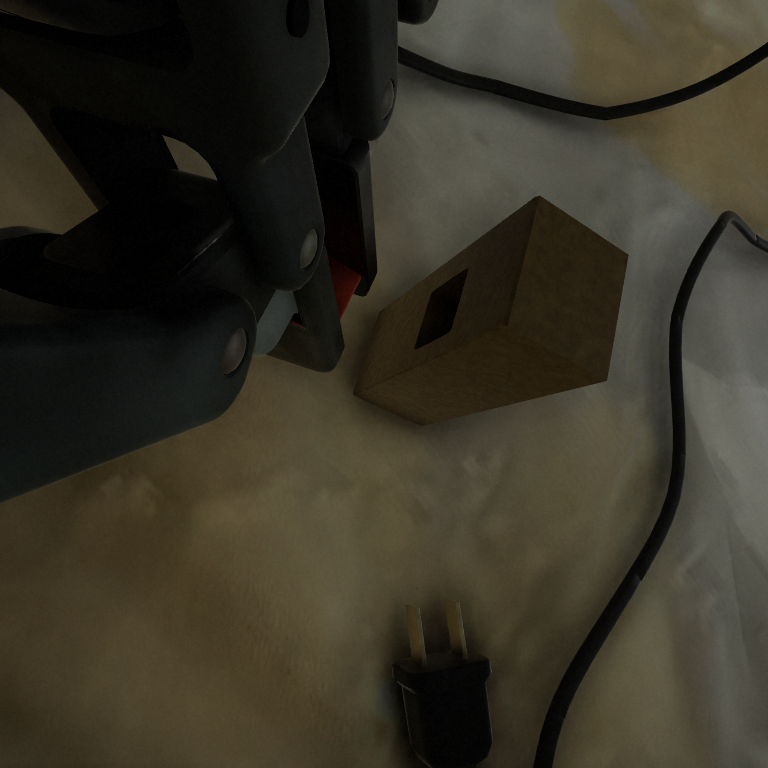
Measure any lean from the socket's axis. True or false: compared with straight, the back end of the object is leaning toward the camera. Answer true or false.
false
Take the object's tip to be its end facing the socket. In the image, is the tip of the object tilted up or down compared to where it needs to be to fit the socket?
down
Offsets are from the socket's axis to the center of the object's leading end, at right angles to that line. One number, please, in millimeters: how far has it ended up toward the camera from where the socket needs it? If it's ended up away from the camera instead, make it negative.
+5.0 mm
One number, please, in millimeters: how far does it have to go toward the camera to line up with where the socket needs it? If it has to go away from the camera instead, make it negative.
-5.0 mm
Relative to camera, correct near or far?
Far
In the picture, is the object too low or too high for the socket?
It's too low in the picture.
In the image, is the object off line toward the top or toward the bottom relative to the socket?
Toward the bottom
